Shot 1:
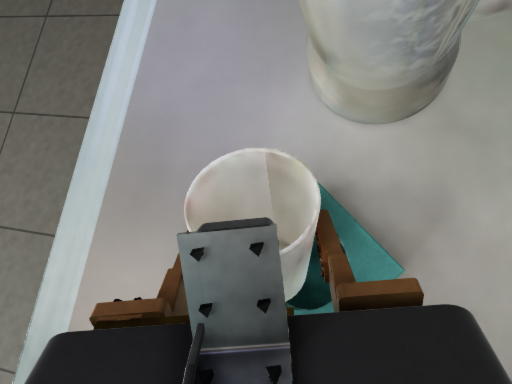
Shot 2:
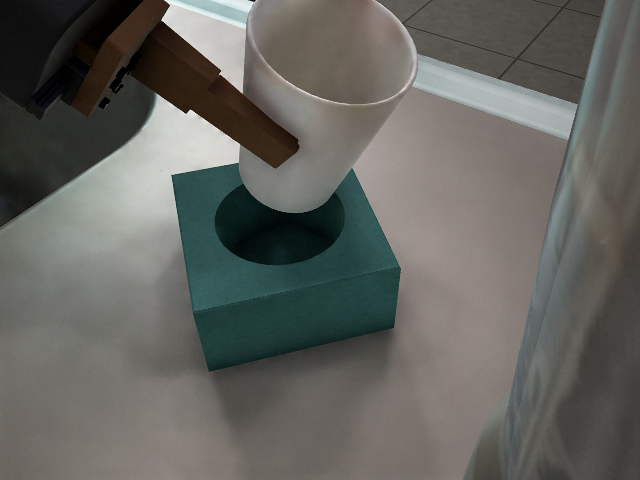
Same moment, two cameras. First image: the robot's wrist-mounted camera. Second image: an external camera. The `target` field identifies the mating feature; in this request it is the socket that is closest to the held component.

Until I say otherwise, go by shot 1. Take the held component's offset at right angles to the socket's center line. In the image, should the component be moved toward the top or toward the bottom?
Top
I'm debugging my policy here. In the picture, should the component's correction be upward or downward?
Upward
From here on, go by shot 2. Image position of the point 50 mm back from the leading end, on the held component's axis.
(316, 93)
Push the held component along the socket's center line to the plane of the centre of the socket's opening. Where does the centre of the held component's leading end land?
(289, 188)
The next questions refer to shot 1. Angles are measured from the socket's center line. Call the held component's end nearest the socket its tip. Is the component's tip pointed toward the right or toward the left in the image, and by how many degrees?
Toward the left, 4°
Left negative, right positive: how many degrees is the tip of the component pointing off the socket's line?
-4°
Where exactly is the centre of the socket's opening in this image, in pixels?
(301, 262)
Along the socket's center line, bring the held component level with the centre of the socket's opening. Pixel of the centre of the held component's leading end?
(272, 270)
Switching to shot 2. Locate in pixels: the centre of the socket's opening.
(279, 216)
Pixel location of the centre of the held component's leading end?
(287, 172)
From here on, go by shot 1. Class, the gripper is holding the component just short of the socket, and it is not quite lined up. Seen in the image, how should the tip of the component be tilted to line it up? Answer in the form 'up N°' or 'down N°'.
up 20°
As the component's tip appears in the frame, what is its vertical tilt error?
Tip tilted down
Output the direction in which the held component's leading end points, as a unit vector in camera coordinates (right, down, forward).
[0.14, 0.57, 0.81]
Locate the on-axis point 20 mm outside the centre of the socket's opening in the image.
(297, 259)
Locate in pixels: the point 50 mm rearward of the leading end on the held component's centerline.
(258, 228)
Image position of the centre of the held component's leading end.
(270, 269)
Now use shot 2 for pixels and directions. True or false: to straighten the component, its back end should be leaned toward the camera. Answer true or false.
false
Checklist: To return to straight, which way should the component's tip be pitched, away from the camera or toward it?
The tip should be pitched 14° toward the camera.
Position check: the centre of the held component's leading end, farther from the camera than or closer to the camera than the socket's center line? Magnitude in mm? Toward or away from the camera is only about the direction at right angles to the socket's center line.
farther, 17.9 mm
